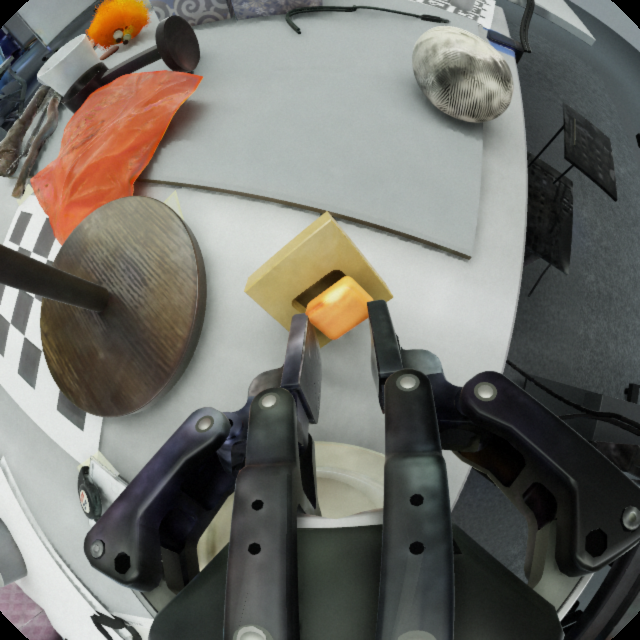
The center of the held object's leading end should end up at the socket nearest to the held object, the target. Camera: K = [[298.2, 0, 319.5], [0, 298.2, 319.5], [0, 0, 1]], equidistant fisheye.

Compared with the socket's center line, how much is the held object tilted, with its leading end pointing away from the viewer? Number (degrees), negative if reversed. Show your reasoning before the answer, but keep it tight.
If it were straight, the held object would be seen about 31° from end-on
It's seen about 22° from end-on
Its tail end leans 31 - 22 = 9° toward the viewer, so its leading end points away from the viewer
So: 9

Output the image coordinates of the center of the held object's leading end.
(339, 301)

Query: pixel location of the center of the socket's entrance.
(328, 299)

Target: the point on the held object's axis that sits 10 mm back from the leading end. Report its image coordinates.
(340, 311)

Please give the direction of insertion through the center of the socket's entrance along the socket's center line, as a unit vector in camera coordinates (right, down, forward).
[-0.08, -0.55, 0.83]

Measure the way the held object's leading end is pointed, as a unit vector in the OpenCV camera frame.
[0.01, -0.43, 0.90]

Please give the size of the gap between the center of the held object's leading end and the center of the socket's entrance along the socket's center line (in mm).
3.1

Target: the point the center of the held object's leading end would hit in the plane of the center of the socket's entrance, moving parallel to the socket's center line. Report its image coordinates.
(338, 297)

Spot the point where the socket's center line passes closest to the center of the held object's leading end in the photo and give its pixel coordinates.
(329, 303)
